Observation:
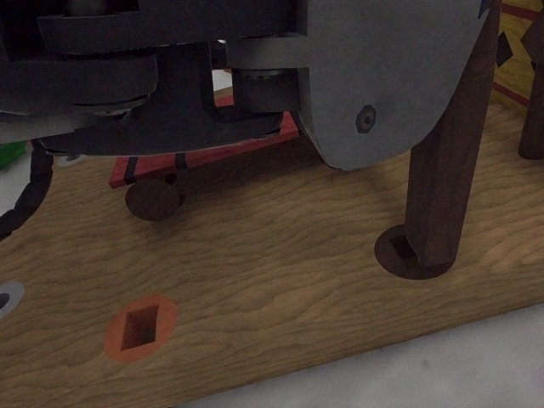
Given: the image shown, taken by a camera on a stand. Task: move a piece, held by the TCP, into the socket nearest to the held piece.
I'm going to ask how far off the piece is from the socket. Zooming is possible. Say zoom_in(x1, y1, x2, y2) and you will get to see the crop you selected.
zoom_in(254, 90, 544, 380)
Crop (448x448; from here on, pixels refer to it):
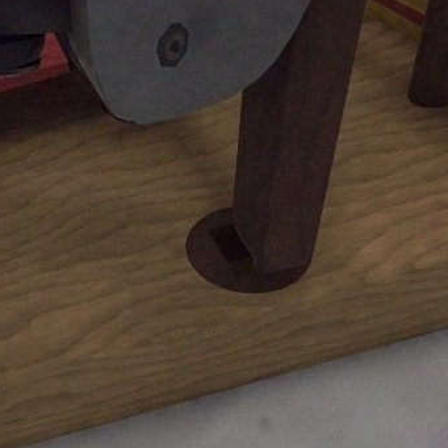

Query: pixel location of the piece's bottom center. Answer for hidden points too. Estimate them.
(268, 248)

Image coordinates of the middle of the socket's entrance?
(246, 246)

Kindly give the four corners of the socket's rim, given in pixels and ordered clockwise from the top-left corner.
(208, 230), (255, 218), (288, 263), (237, 277)

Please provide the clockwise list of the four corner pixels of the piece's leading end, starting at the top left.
(234, 232), (275, 223), (306, 266), (262, 276)

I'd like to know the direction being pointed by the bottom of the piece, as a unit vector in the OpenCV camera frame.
[0.15, 0.78, 0.61]

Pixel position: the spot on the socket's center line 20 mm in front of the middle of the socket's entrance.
(248, 182)

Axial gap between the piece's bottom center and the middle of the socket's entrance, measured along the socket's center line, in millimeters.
7 mm

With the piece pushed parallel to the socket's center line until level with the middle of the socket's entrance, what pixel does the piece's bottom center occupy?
(267, 269)

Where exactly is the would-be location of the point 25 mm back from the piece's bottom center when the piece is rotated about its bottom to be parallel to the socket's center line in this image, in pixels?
(273, 159)

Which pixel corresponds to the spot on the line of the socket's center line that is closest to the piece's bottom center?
(247, 226)

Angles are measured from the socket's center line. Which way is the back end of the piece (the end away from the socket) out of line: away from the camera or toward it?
Away from the camera

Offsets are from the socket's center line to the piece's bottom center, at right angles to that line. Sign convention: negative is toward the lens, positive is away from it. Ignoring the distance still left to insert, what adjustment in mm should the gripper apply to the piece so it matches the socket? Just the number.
7

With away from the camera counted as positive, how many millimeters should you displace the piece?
7 mm

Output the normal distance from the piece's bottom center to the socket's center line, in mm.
8 mm
